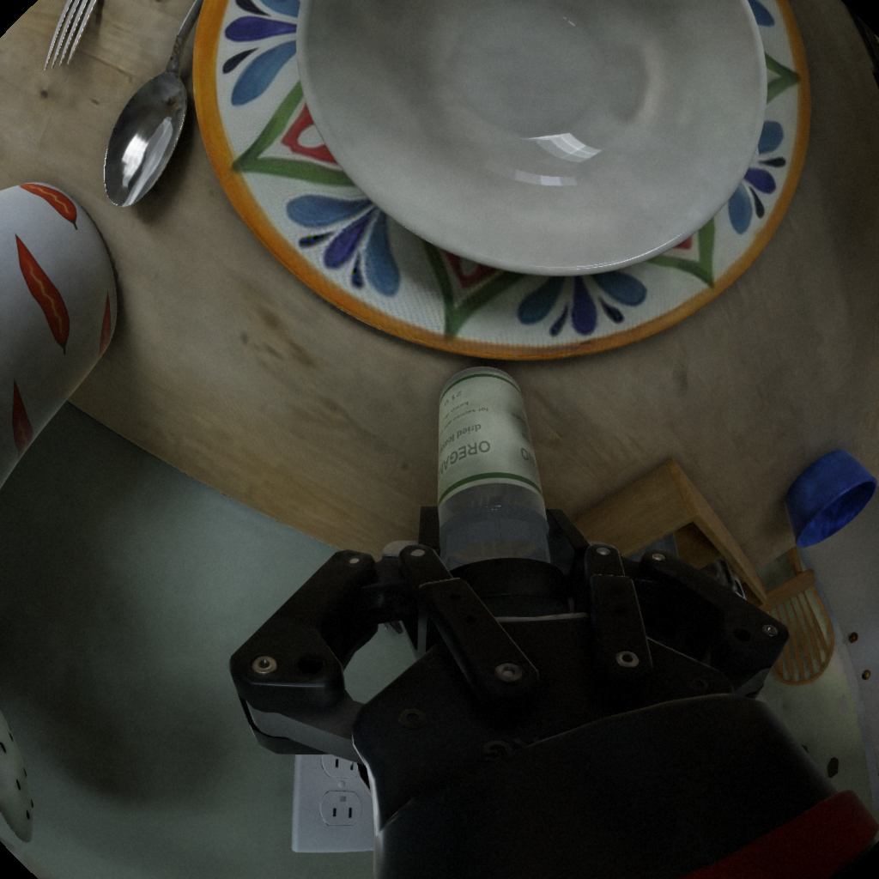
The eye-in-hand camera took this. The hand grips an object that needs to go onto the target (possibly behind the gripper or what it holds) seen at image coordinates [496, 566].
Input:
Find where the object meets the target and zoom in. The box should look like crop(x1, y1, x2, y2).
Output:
crop(410, 470, 600, 660)
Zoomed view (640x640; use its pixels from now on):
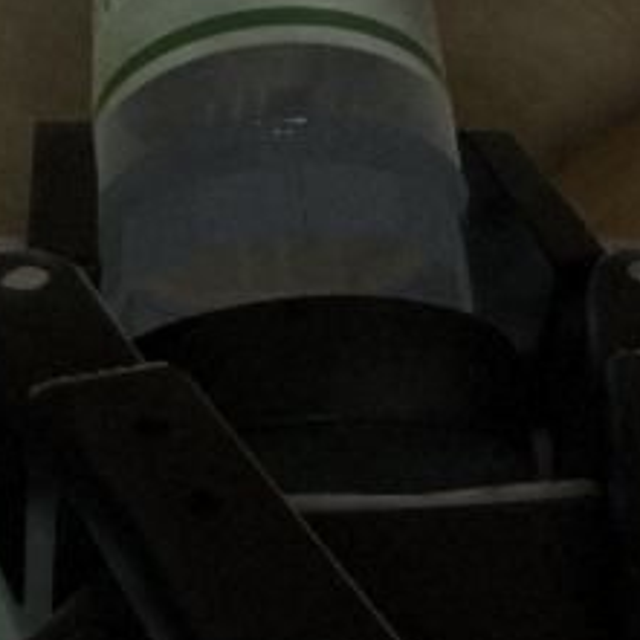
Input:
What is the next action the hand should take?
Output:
Shift the object 3.0 mm away from the camera. Then slide it straight on.
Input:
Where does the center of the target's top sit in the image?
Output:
(289, 325)
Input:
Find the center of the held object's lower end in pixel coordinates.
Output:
(298, 404)
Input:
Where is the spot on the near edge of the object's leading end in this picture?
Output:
(288, 295)
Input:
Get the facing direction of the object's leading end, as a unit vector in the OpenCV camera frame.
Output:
[-0.01, -0.69, 0.72]
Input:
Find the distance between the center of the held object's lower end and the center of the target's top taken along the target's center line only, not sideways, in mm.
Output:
11.7
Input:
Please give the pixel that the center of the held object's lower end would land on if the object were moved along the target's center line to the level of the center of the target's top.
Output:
(289, 313)
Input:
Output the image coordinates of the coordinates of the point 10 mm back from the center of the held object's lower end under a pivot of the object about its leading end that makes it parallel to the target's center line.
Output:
(305, 486)
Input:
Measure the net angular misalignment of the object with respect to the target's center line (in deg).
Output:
0
